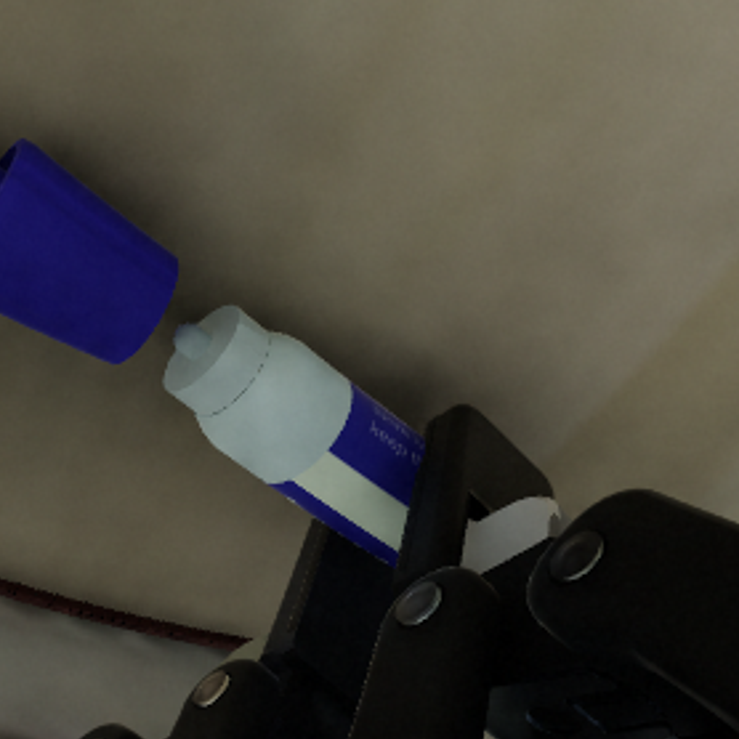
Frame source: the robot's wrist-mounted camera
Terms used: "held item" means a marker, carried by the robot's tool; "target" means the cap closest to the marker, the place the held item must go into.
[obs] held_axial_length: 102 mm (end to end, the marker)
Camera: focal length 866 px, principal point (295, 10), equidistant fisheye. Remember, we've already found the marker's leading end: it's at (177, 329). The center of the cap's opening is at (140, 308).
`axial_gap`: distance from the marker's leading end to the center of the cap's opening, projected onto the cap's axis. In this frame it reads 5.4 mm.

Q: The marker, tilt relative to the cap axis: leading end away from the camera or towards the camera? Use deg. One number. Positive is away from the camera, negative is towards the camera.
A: 3

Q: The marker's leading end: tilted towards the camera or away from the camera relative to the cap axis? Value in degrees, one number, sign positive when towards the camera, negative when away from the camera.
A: -3

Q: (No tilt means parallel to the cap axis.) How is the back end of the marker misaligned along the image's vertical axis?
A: Tilted down

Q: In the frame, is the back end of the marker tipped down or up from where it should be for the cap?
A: down

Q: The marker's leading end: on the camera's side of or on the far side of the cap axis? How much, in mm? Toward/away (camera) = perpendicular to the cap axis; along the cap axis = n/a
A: 0 mm
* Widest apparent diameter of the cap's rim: 114 px
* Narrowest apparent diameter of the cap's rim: 39 px
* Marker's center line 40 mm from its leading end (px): (397, 495)
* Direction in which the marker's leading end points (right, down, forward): [-0.69, -0.70, -0.18]
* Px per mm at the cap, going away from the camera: 2.8
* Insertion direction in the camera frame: [-0.76, -0.58, -0.29]
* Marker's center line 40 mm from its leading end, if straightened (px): (414, 450)
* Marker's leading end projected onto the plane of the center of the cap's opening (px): (140, 307)
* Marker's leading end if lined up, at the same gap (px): (178, 329)
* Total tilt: 10 deg
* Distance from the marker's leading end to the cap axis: 0 mm
